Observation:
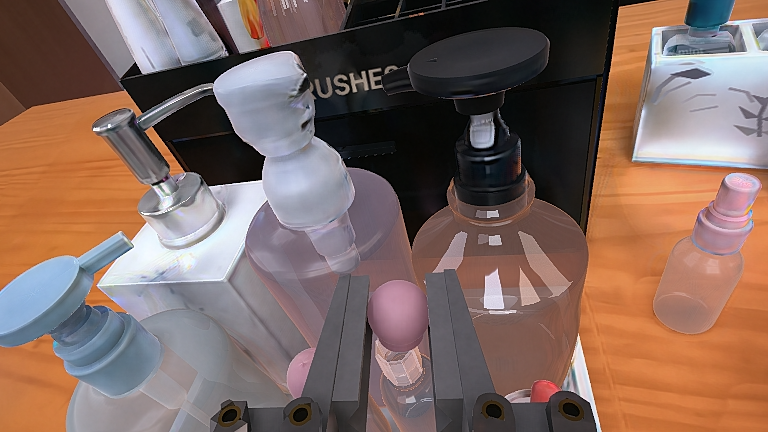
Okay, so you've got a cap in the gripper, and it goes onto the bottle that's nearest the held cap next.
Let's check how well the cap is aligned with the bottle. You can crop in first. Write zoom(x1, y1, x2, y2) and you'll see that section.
zoom(330, 280, 440, 390)
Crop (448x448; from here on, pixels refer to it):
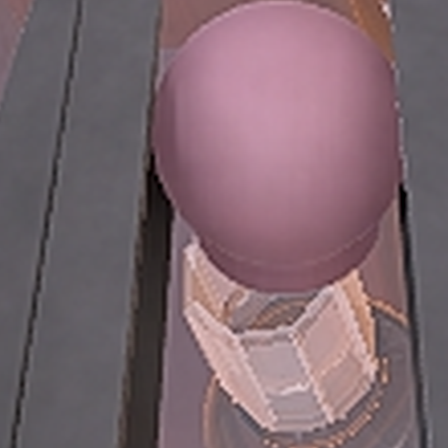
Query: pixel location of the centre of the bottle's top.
[261, 264]
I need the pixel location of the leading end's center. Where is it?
[287, 215]
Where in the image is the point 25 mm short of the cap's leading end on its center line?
[274, 44]
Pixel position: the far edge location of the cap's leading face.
[256, 147]
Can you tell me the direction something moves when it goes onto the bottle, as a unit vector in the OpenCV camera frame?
[0.24, 0.72, 0.65]
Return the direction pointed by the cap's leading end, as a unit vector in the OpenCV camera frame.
[0.07, 0.81, 0.58]
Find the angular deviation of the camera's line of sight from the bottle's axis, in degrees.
32 degrees
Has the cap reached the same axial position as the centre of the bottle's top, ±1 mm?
no
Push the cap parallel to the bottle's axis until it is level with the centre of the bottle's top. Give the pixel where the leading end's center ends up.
[304, 258]
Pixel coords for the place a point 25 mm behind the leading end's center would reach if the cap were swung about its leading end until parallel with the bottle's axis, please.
[230, 73]
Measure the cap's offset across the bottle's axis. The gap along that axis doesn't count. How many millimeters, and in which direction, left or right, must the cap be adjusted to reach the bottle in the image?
4 mm, left
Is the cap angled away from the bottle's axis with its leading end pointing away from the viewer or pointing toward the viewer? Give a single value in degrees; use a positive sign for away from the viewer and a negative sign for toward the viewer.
-3
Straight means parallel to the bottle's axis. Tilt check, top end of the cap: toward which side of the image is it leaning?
Right
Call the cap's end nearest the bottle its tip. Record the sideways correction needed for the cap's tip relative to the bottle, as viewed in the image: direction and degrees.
Right, 11°
